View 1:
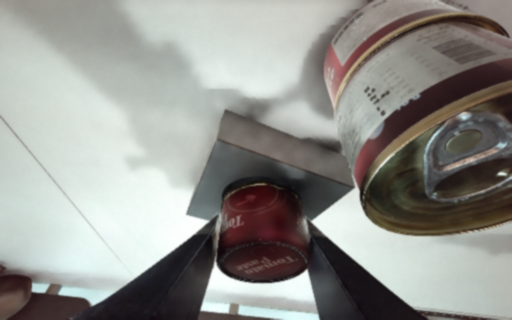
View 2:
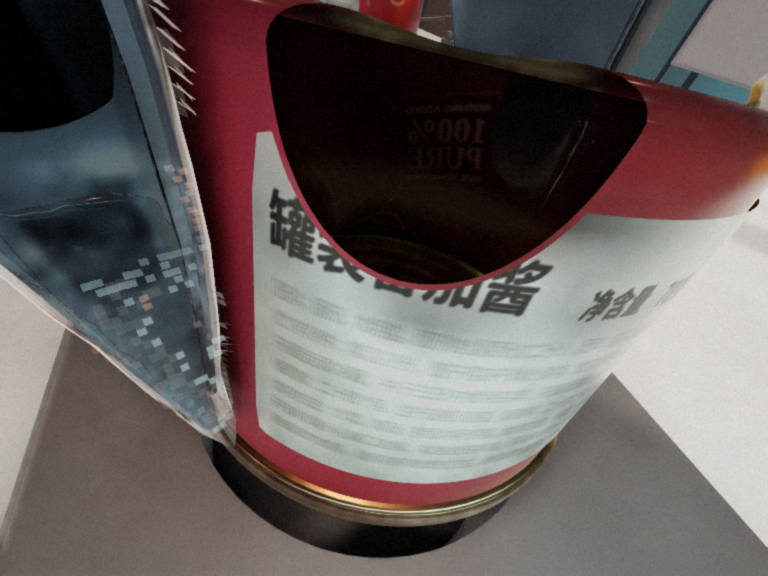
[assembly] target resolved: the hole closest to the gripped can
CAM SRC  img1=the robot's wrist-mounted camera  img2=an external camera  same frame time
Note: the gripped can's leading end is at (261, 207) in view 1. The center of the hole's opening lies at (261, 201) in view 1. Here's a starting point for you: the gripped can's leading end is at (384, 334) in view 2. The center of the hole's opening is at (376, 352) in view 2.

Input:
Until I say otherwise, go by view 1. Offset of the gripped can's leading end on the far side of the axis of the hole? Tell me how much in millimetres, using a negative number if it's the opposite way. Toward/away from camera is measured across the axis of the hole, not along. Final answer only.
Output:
0.0
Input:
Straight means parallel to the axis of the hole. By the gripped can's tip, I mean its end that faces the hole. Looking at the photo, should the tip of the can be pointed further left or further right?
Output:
It should be pointed further right.
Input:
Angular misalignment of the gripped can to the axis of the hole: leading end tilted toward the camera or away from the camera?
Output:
Away
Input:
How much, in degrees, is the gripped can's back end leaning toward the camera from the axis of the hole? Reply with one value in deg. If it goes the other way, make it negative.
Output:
+6
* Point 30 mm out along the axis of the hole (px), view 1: (258, 244)
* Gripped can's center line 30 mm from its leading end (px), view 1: (263, 249)
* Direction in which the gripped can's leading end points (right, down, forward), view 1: [-0.01, -0.65, 0.76]
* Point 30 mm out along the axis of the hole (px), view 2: (428, 194)
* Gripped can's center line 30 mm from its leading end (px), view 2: (435, 140)
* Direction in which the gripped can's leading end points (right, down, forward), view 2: [-0.19, 0.79, 0.58]
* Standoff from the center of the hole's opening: 4.6 mm
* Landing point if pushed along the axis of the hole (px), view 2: (378, 351)
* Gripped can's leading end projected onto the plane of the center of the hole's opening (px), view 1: (261, 201)
